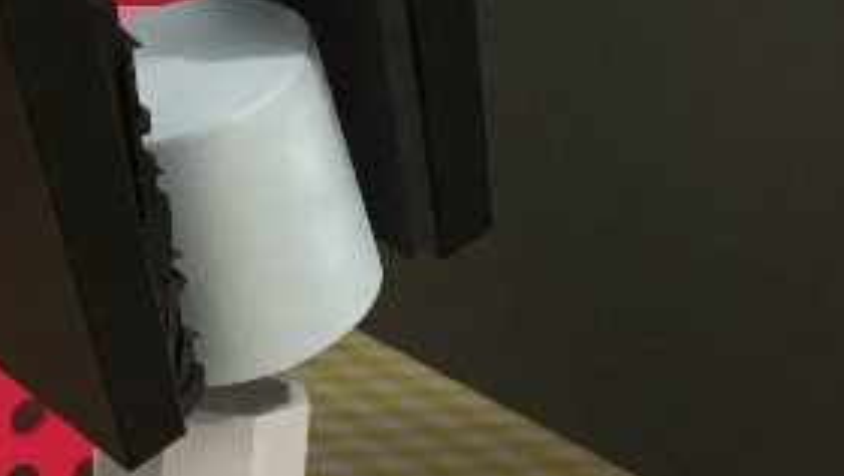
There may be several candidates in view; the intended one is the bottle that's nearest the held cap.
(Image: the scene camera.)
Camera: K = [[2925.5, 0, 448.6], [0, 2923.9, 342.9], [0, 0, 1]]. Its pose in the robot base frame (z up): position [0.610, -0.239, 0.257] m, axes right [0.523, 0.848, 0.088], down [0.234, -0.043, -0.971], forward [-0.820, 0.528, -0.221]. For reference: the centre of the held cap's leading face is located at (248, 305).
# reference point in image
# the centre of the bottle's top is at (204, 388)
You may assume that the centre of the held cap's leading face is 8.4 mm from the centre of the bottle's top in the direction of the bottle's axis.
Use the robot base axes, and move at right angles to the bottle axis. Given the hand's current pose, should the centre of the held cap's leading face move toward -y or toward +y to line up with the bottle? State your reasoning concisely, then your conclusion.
Move to the right ≈ -3.5 mm, along [0.47, 0.88, 0.00]
Move away from the viewer ≈ 1.1 mm, along [-0.88, 0.47, 0.00]
y: -3.5 × 0.88 + 1.1 × 0.47 = -2.6 mm
So: -y

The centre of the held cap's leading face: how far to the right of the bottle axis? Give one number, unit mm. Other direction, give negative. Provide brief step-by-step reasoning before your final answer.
Bottom at (248, 305), bottle at (204, 388)
Gap along the axis ≈ 8.4 mm
Pushed straight on, it lands at (241, 393)
Its miss has a component of 37.4 px to the right
Scale that way ≈ 10.76 px/mm
Offset = 37.4 / 10.76 = 3.5 mm
So: 3.5

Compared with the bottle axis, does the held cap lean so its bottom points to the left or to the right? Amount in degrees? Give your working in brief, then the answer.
Bottom at (248, 305)
20 mm back along its center line: (187, 122)
If it were straight, that would be at (264, 91)
The difference has a component of 73.3 px to the left
At about 11.17 px/mm, that's 73.3 / 11.17 = 6.6 mm
Its back end leans asin(6.6 / 20) = 19° that way, so its bottom points to the right
So: Right, 19°

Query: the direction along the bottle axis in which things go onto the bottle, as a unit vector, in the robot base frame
[0.00, 0.00, -1.00]

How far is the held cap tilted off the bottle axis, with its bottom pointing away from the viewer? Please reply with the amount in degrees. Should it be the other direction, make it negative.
21

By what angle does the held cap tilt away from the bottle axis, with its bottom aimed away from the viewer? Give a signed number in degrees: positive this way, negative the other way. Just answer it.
21

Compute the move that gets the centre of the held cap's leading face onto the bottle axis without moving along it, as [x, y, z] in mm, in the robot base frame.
[-2.7, -2.5, 0.0]

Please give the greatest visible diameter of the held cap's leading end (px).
278 px

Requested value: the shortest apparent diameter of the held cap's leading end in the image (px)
145 px

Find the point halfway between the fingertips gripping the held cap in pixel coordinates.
(219, 267)
